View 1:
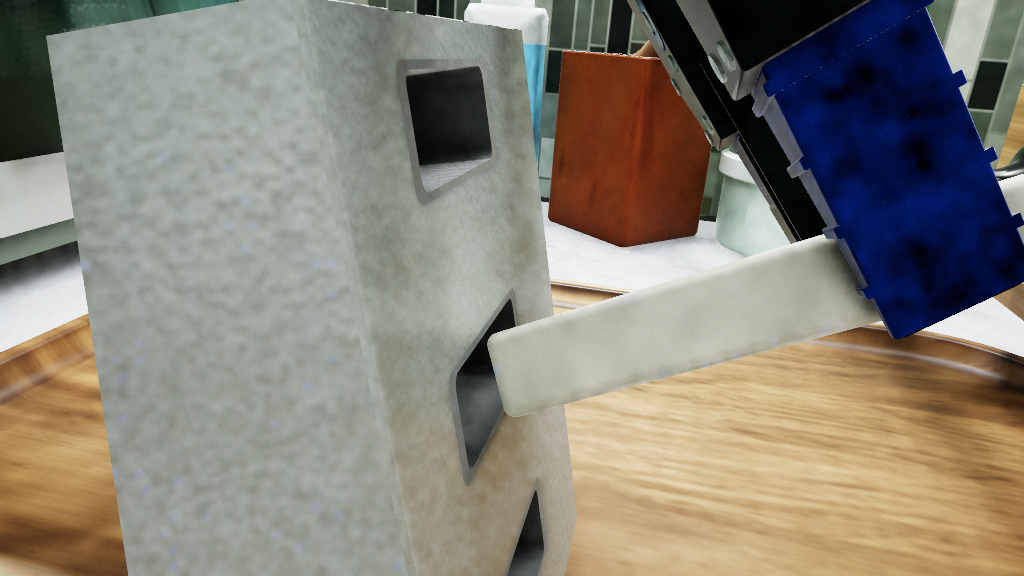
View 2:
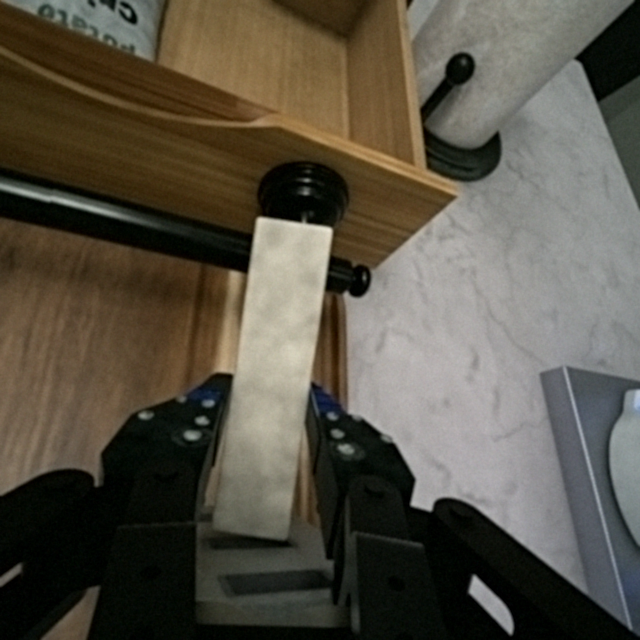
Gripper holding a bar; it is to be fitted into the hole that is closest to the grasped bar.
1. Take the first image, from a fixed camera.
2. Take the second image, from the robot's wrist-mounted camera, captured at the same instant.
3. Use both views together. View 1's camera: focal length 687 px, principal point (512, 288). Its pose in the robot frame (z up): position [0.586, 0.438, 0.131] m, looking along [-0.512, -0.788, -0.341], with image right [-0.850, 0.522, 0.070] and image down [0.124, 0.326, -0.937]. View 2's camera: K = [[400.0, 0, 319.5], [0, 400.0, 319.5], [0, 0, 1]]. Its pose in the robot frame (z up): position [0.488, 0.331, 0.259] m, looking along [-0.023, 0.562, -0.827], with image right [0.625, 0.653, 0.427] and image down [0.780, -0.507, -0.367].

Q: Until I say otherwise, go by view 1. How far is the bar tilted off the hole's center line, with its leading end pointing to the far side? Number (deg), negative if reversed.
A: 3
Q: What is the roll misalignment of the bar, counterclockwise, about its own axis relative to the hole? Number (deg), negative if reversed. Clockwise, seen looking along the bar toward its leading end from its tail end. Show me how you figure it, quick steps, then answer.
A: Across its leading end, its midline runs from (514, 336) to (534, 409)
Matched to the hole, that would run from (510, 338) to (537, 404)
So it's rolled about 22° clockwise
=> -22
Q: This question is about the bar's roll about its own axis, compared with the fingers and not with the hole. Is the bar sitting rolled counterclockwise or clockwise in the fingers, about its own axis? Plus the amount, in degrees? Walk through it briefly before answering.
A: Across its leading end, its midline runs from (514, 336) to (534, 409)
Square in the fingers, that would run from (512, 336) to (535, 408)
So it's rolled about 8° clockwise
=> 8° clockwise
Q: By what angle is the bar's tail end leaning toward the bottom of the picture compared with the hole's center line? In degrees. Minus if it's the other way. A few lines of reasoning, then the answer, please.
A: Leading end at (524, 372)
30 mm back along its center line: (720, 317)
If it were straight, that would be at (729, 368)
The difference has a component of 51.1 px toward the top of the picture
At about 7.1 px/mm, that's 51.1 / 7.1 = 7.2 mm
Its tail end leans asin(7.2 / 30) = 14° that way, so its leading end points toward the bottom of the picture
=> -14
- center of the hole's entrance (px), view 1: (493, 373)
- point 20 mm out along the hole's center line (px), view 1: (623, 371)
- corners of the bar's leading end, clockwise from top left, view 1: (481, 336), (539, 335), (557, 400), (503, 420)
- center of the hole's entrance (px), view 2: (250, 542)
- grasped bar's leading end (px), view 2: (250, 529)
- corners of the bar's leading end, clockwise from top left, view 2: (217, 516), (288, 527), (286, 542), (210, 531)
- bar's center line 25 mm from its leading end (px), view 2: (259, 467)
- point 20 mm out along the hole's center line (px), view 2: (256, 489)
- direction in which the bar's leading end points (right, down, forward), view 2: [-0.15, 0.99, 0.00]
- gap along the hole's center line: 4.9 mm
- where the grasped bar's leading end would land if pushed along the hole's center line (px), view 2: (249, 542)
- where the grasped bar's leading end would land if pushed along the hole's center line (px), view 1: (493, 372)
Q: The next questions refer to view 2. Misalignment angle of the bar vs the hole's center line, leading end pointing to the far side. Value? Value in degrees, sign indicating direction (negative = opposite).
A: 14
